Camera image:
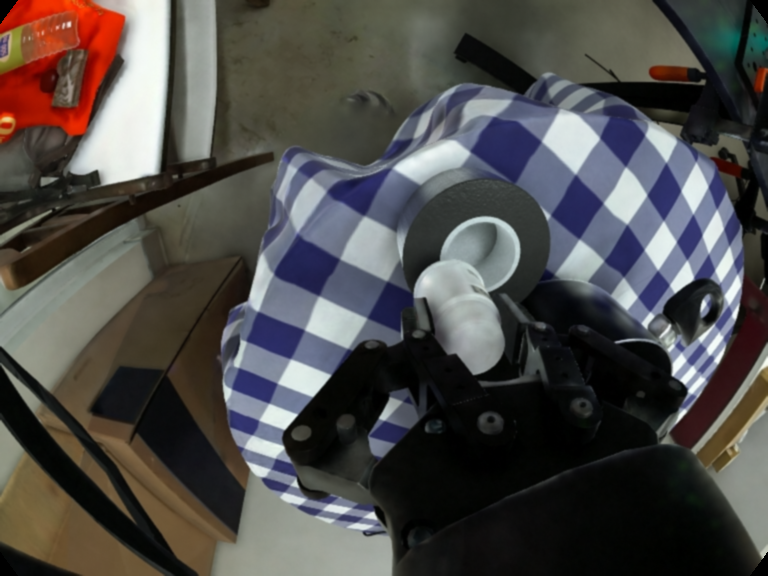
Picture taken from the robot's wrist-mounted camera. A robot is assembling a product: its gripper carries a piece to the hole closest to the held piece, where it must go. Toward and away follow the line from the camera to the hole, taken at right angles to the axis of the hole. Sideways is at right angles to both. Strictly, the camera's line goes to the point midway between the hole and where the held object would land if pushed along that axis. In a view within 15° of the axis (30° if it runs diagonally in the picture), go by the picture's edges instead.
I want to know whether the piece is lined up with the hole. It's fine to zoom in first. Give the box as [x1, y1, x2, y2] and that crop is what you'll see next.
[290, 170, 580, 460]
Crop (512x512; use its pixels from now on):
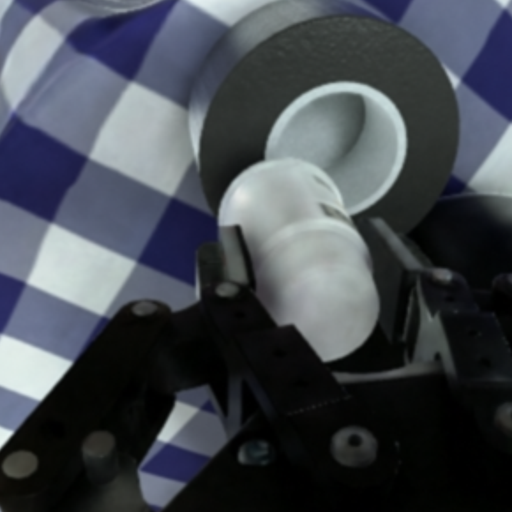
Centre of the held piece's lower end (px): [281, 218]
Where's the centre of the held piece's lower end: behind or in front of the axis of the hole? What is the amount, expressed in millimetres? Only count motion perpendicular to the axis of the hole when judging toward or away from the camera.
Behind, 2 mm
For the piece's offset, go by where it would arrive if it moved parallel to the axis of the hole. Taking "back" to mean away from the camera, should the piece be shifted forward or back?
forward
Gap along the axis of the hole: 16 mm
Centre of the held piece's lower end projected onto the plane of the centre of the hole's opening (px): [271, 196]
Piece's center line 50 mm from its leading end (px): [311, 282]
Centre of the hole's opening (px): [338, 154]
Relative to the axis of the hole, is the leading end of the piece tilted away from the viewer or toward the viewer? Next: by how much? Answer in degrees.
Away, 10 degrees
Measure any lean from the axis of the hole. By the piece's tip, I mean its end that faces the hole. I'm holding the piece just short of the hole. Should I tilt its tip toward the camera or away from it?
Toward the camera.
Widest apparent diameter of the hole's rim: 129 px
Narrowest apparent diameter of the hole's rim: 112 px
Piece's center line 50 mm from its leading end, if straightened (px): [317, 307]
